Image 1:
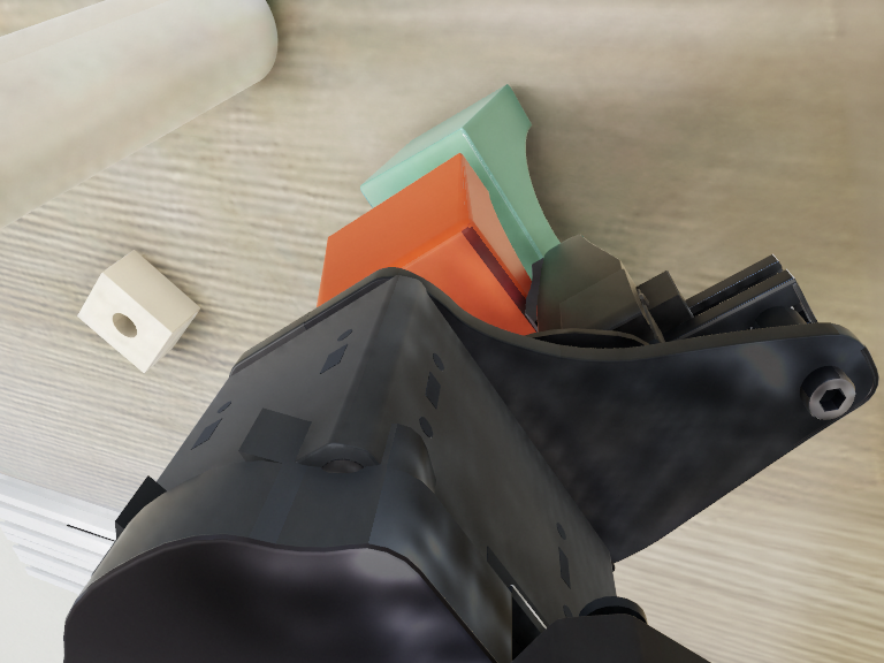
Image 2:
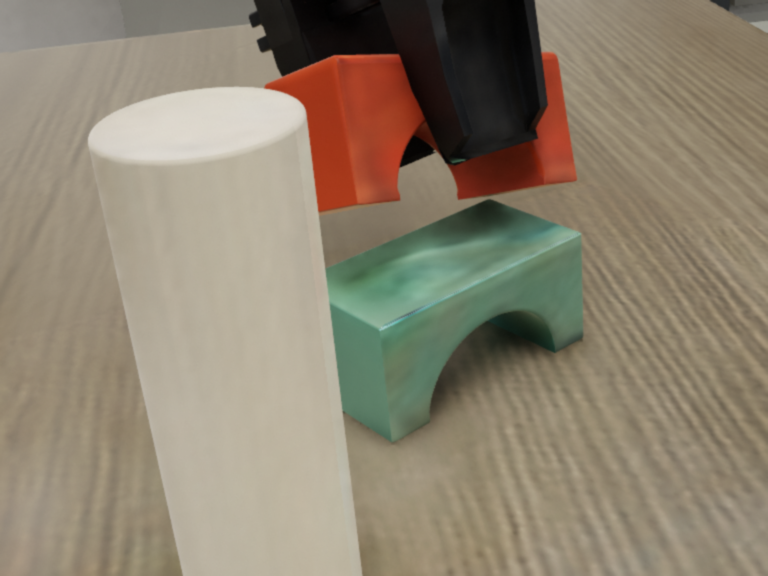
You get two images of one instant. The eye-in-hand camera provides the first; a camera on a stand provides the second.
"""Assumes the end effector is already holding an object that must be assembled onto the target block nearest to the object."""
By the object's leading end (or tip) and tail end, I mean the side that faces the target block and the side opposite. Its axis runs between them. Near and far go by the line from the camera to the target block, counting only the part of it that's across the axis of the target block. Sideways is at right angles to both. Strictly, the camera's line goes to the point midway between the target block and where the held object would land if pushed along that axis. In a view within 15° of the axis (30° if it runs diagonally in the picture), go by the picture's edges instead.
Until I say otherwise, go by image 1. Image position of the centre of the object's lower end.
(476, 303)
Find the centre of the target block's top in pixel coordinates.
(481, 274)
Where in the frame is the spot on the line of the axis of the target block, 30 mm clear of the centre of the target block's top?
(427, 352)
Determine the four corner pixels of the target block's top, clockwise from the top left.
(355, 187), (462, 126), (607, 361), (497, 393)
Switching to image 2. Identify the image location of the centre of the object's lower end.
(431, 200)
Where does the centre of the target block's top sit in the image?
(441, 255)
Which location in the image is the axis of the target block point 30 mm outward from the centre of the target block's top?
(432, 127)
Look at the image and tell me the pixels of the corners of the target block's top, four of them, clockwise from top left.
(291, 281), (489, 196), (584, 231), (380, 329)
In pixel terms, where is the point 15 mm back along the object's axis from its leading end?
(422, 132)
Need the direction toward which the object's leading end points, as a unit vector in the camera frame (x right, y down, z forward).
[0.13, 0.99, 0.04]
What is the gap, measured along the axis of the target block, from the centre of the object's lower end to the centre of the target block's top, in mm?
12.1 mm
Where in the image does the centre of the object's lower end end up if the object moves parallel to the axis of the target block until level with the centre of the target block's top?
(435, 249)
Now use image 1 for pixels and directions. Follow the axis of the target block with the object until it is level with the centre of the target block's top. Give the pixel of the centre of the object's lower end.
(495, 273)
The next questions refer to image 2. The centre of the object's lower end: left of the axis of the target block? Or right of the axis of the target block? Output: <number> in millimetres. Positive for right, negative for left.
-1.2
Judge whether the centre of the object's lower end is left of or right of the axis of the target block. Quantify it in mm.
Left, 1.2 mm
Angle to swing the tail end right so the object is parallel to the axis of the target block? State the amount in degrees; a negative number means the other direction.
4
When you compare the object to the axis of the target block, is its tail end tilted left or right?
Left
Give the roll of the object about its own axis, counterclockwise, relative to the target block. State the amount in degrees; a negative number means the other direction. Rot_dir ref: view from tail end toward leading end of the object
-2
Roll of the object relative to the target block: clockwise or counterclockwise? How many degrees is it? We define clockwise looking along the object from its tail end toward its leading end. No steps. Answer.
Clockwise, 2°
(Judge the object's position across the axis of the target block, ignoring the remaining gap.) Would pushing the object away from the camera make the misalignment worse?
Yes
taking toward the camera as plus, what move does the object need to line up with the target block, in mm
+3.2 mm
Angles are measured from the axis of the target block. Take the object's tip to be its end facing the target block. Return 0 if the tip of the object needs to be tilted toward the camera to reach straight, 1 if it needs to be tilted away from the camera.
1
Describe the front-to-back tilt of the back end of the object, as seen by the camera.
Leaning away from the camera
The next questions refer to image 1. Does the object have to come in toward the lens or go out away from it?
out
